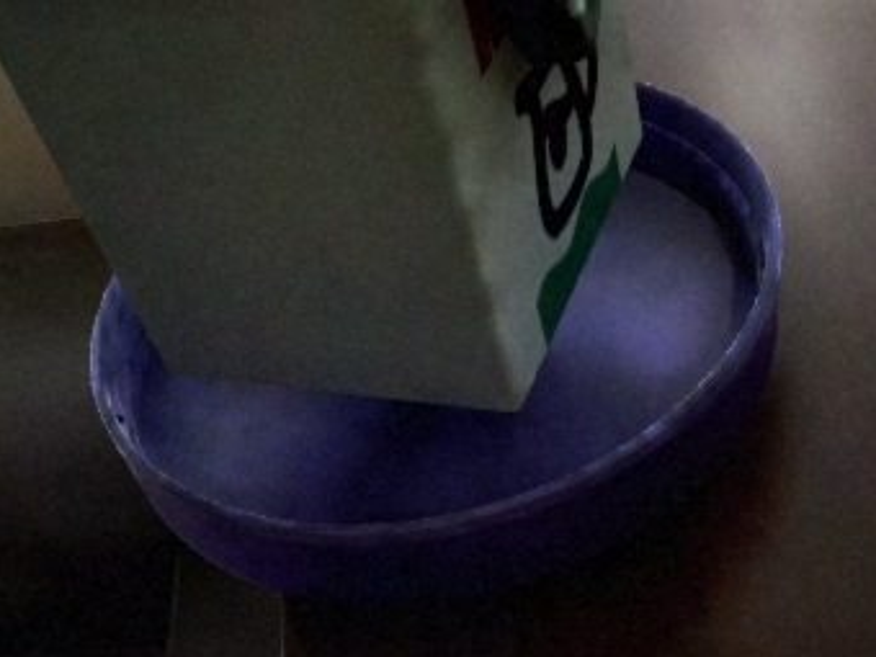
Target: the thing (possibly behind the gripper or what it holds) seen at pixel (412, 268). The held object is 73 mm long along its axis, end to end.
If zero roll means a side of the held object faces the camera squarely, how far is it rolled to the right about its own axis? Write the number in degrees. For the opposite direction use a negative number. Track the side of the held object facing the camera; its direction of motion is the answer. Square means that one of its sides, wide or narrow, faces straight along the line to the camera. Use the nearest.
-34

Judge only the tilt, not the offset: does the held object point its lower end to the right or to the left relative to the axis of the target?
right

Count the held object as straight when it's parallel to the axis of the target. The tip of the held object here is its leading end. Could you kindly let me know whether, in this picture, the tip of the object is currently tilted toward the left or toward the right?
The tip is tilted toward the right.
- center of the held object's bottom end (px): (404, 258)
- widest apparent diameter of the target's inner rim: 682 px
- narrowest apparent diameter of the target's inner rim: 434 px
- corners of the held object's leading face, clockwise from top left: (315, 137), (644, 137), (522, 418), (167, 377)
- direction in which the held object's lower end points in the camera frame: [0.34, 0.62, 0.71]
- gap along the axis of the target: 2 mm
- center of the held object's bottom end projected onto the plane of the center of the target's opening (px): (407, 269)
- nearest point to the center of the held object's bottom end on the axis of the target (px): (409, 257)
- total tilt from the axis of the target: 3°
